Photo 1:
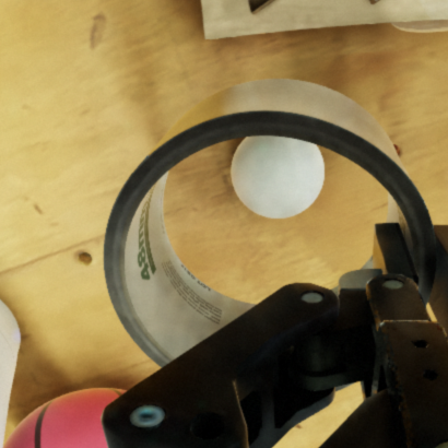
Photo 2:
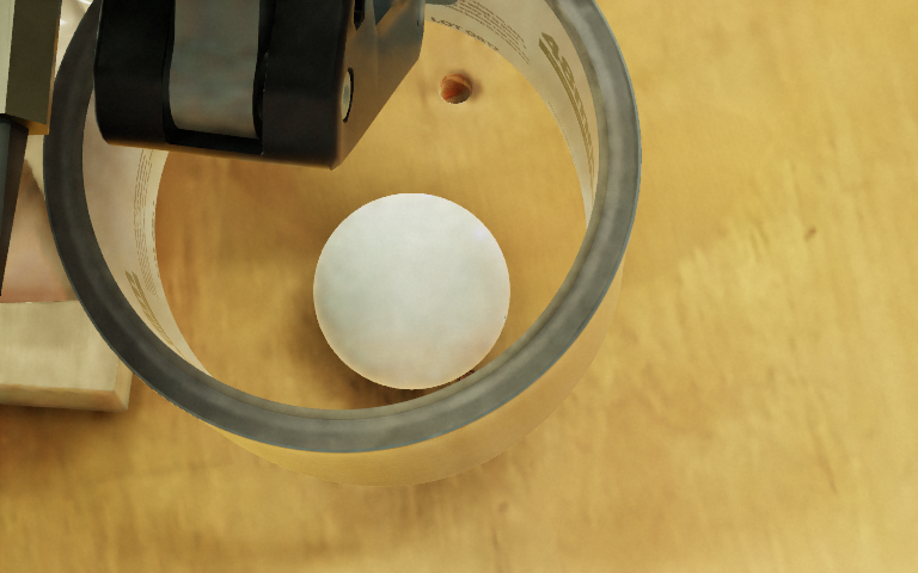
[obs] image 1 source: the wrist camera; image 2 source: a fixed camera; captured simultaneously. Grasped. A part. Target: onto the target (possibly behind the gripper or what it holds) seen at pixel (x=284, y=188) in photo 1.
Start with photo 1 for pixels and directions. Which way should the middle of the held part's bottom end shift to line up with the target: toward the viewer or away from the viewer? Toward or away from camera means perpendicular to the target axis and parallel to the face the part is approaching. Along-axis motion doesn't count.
away
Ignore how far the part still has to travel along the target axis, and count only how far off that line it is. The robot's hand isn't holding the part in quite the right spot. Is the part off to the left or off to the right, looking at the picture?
It's off to the left.
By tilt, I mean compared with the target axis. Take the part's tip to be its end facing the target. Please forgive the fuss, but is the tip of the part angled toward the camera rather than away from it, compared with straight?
No
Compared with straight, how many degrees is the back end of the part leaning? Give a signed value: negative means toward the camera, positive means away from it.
-5.3°
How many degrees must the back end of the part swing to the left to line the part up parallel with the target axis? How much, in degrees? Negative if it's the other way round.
-9.2
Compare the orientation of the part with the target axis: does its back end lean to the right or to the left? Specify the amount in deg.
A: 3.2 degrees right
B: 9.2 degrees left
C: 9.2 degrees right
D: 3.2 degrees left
B
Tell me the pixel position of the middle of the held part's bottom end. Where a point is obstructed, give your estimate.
(272, 207)
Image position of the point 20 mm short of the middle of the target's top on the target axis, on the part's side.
(292, 209)
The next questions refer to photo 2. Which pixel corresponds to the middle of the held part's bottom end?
(367, 228)
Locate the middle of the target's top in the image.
(410, 254)
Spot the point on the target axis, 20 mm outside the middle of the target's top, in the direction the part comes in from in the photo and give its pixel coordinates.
(407, 212)
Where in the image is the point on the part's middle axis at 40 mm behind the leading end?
(338, 168)
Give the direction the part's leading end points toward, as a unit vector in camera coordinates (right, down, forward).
[0.06, 0.20, 0.98]
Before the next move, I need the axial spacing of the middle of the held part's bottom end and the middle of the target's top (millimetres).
29 mm
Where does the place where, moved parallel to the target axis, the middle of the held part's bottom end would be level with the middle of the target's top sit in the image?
(373, 290)
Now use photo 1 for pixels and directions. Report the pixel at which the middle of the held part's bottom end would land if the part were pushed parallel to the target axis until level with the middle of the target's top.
(263, 176)
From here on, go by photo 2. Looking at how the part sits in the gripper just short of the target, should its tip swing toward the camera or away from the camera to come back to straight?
Its tip should swing 9.6° toward the camera.
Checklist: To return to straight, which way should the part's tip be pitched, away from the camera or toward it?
The tip should be pitched 9.6° toward the camera.
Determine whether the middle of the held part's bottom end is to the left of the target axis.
yes
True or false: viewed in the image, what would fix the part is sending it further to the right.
True
